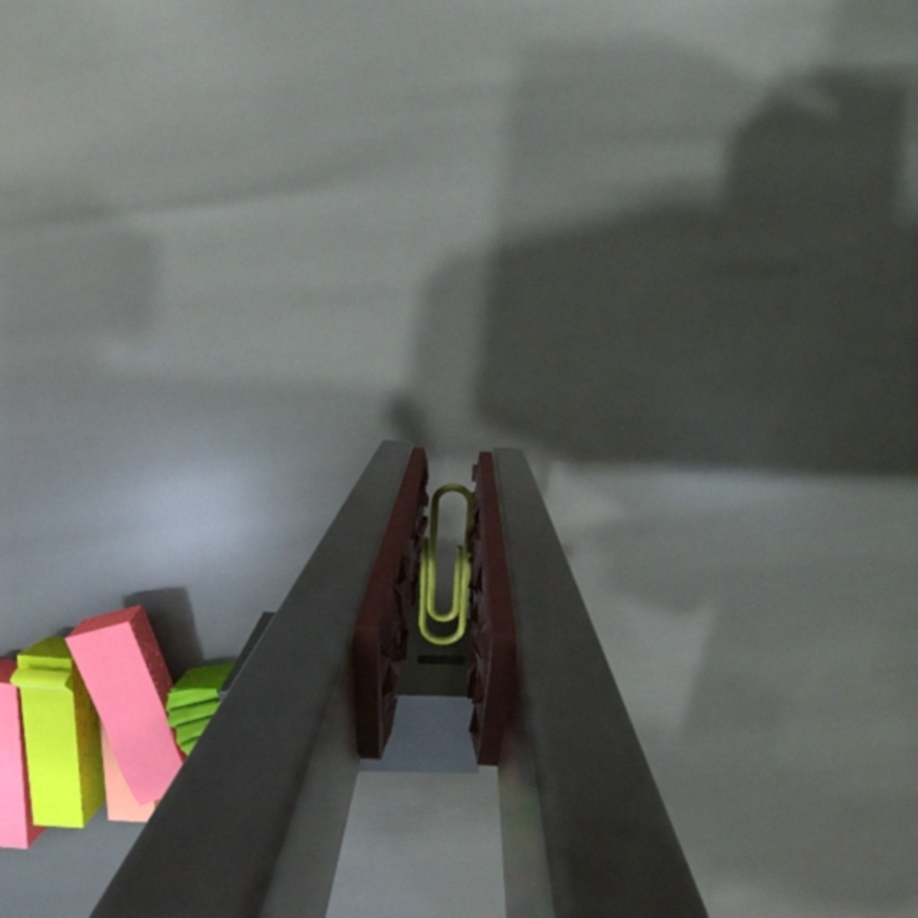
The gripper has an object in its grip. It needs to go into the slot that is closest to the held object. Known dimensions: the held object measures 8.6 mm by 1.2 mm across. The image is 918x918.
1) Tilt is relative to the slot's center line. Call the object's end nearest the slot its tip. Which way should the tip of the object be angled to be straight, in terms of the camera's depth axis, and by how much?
Away from the camera, 3.9°
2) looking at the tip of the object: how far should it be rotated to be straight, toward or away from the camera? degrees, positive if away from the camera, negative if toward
+3.9°
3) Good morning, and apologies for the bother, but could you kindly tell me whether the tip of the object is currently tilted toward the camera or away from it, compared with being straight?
Toward
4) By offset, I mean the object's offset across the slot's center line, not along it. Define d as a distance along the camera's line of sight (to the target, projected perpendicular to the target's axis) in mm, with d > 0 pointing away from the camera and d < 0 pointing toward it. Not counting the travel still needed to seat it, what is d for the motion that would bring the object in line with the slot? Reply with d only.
-2
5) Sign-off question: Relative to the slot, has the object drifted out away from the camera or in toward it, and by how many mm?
Out away from the camera, 2 mm
